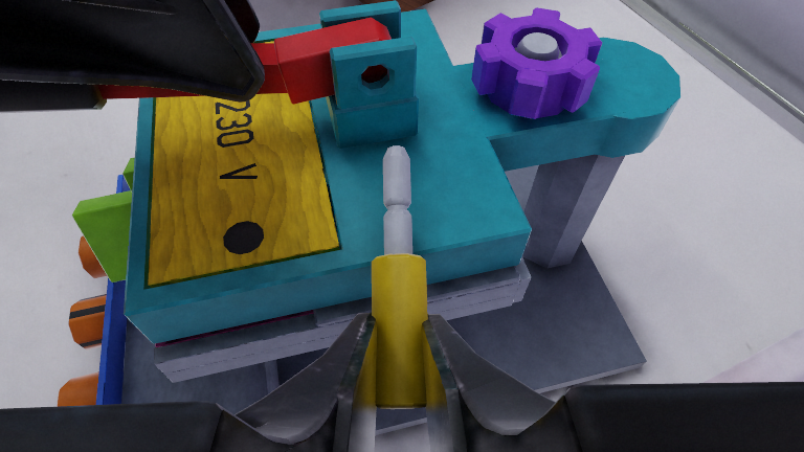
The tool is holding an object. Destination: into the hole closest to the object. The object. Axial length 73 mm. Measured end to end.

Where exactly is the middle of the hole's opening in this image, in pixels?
(376, 79)

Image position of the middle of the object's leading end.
(396, 148)

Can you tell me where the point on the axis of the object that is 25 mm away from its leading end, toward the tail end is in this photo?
(398, 229)

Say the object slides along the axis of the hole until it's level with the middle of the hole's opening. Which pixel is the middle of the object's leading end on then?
(374, 78)

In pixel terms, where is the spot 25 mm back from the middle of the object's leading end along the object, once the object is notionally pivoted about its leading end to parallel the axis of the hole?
(416, 214)

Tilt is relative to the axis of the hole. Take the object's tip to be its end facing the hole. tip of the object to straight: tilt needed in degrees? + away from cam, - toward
+18°

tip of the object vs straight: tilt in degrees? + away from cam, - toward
-18°

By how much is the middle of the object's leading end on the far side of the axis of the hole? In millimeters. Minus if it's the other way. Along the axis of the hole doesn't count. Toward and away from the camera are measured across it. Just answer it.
-0.9

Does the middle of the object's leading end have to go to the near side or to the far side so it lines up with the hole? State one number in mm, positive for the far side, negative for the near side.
+0.9

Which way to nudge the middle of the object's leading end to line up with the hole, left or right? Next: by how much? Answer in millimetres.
Right, 0.5 mm
